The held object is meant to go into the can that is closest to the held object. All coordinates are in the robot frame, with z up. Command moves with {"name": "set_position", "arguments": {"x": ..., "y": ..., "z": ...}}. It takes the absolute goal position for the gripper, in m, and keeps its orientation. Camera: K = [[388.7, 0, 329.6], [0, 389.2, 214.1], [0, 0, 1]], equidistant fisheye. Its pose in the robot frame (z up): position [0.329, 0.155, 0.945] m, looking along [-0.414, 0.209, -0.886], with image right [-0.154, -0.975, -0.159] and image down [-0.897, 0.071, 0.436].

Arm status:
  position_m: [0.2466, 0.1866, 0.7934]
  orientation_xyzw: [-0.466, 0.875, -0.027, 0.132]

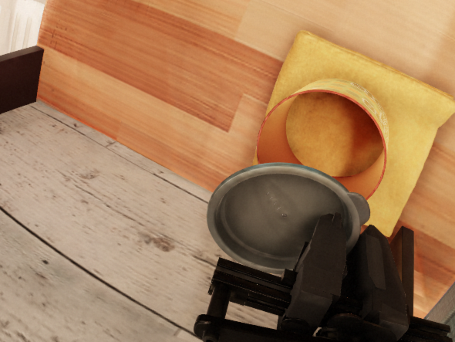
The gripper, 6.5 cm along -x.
{"name": "set_position", "arguments": {"x": 0.1816, "y": 0.1866, "z": 0.7934}}
